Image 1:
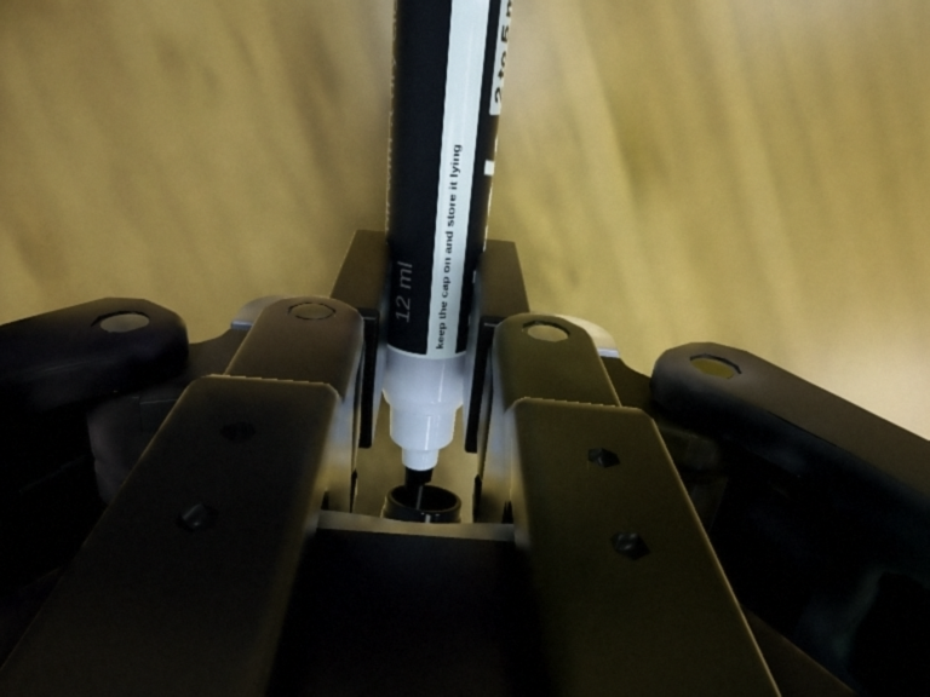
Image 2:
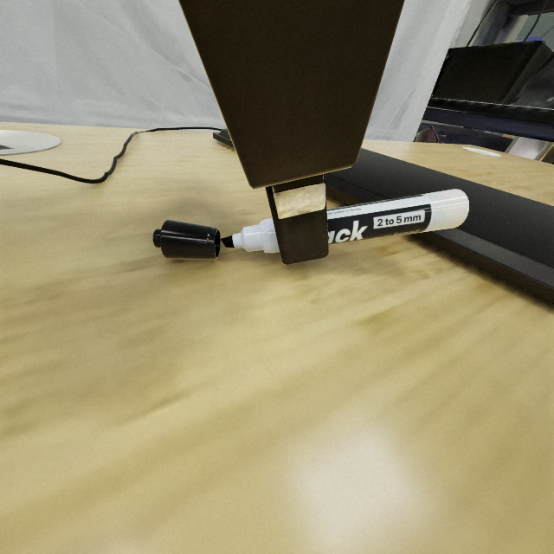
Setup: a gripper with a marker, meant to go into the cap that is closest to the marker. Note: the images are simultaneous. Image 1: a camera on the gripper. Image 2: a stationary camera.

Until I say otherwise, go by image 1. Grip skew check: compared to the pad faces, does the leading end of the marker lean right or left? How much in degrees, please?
right, 1°
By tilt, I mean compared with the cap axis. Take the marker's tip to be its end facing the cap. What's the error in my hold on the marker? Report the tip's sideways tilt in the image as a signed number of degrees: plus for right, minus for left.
3°
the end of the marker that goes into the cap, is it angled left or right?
right
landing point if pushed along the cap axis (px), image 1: [412, 495]
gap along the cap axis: 1 mm
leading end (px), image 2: [220, 242]
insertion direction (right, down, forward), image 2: [-0.99, -0.08, -0.09]
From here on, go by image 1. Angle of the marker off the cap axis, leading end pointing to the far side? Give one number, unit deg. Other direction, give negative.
14
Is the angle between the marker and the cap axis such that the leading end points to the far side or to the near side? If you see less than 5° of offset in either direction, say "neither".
far side
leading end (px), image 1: [412, 490]
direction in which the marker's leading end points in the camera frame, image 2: [-0.99, 0.14, 0.03]
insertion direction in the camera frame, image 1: [-0.14, 0.98, 0.15]
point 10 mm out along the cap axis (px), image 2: [238, 245]
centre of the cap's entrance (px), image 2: [217, 243]
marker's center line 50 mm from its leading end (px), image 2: [321, 227]
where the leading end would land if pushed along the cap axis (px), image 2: [218, 241]
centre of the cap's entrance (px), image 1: [424, 497]
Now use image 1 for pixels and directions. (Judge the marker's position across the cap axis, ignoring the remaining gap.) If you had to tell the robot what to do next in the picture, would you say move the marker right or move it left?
I'd say move it right.
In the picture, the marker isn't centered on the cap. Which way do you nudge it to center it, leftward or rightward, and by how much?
Rightward, 2 mm
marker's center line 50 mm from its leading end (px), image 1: [430, 242]
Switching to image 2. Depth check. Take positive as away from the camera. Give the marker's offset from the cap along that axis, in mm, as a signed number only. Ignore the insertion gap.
+2
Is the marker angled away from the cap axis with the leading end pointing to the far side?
yes
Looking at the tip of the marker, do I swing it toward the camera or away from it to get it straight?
Toward
